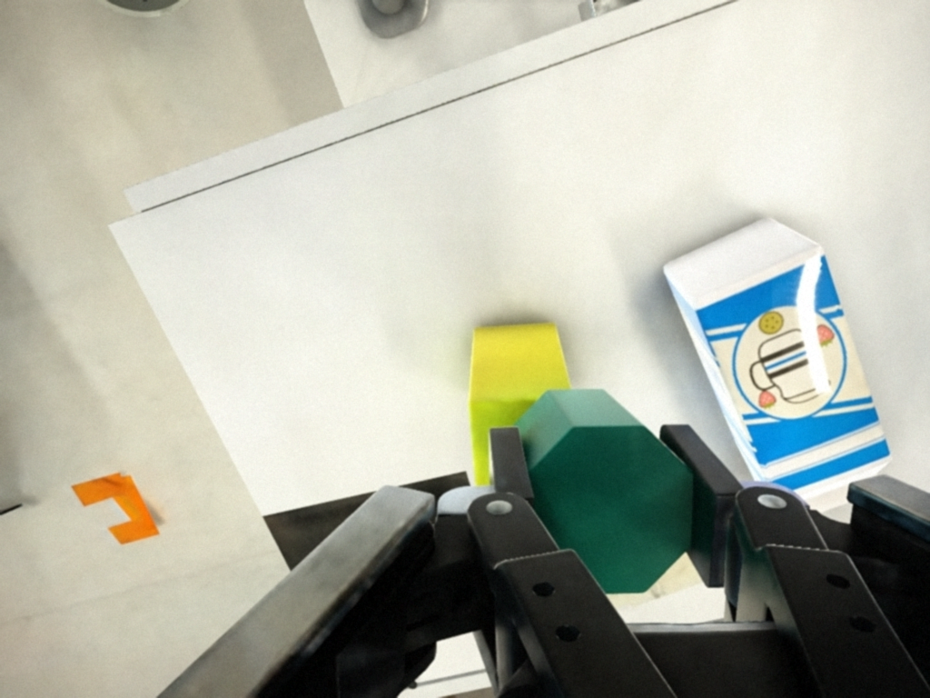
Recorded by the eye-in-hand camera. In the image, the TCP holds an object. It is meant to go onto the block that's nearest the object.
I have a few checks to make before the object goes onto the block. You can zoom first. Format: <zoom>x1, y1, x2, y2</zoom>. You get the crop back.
<zoom>360, 280, 750, 670</zoom>
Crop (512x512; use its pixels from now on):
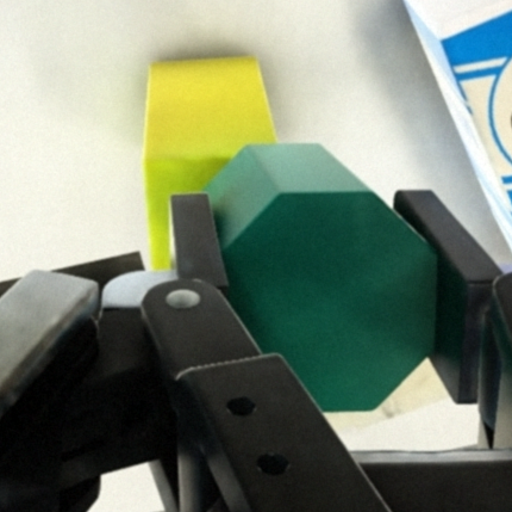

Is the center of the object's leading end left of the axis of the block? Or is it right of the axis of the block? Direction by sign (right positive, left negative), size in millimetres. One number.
14.1

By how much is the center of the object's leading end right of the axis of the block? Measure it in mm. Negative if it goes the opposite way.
14.1

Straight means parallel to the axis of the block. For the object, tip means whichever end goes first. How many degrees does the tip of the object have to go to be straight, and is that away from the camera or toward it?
14°, toward the camera

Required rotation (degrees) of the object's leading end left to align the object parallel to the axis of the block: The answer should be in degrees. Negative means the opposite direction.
-6
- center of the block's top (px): (214, 217)
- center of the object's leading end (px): (283, 232)
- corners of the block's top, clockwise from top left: (141, 161), (282, 153), (284, 271), (151, 277)
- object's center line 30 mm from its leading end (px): (315, 284)
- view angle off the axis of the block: 31°
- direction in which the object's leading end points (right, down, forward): [-0.02, -0.14, 0.99]
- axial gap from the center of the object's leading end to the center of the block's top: 8.8 mm
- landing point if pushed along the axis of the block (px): (279, 210)
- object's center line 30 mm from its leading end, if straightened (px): (303, 323)
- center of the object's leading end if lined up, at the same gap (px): (216, 239)
